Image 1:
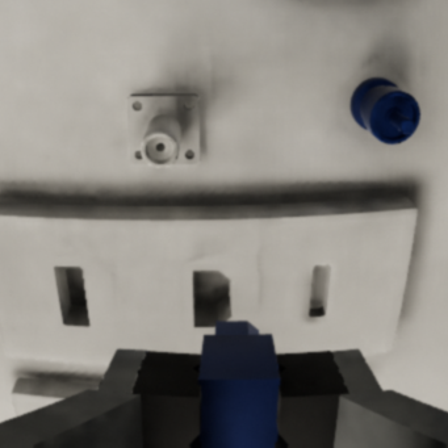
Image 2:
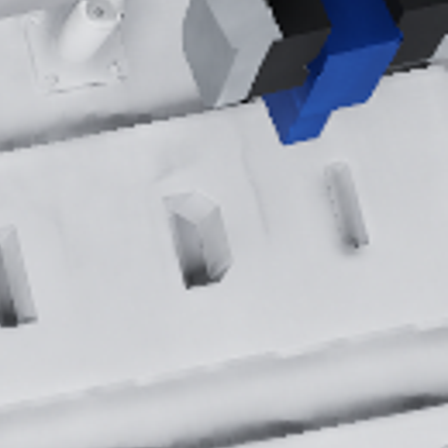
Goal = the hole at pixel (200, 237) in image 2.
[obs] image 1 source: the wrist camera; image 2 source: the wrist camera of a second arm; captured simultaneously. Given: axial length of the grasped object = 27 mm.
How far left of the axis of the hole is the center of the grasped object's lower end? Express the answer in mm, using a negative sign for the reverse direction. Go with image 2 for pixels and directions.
-1.6
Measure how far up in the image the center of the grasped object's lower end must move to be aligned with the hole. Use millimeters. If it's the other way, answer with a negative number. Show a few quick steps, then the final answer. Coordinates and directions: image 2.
Leading end at [289, 102], hole at [200, 237]
Gap along the axis ≈ 34.9 mm
Pushed straight in, it lands at [206, 182]
Its miss has a component of 54.6 px up in the image
Scale that way ≈ 5.05 px/mm
Offset = 54.6 / 5.05 = 10.8 mm
So: -10.8
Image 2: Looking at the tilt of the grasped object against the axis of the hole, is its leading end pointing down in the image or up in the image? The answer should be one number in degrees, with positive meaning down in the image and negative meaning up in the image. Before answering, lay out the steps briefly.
Leading end at [289, 102]
20 mm back along its center line: [329, 23]
If it were straight, that would be at [346, 48]
The difference has a component of 26.5 px up in the image
At about 5.87 px/mm, that's 26.5 / 5.87 = 4.5 mm
Its back end leans asin(4.5 / 20) = 13° that way, so its leading end points down in the image
So: +13
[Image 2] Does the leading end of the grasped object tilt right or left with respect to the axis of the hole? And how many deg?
Right, 6°
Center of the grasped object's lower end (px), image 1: [237, 357]
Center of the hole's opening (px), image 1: [212, 300]
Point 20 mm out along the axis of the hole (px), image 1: [215, 348]
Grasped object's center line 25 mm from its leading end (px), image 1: [238, 429]
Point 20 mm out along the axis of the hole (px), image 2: [245, 196]
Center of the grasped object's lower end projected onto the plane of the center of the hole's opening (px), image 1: [227, 267]
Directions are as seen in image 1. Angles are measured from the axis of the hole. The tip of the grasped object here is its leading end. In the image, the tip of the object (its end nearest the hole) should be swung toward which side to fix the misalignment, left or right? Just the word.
left
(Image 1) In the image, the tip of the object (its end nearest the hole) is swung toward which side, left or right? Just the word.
right
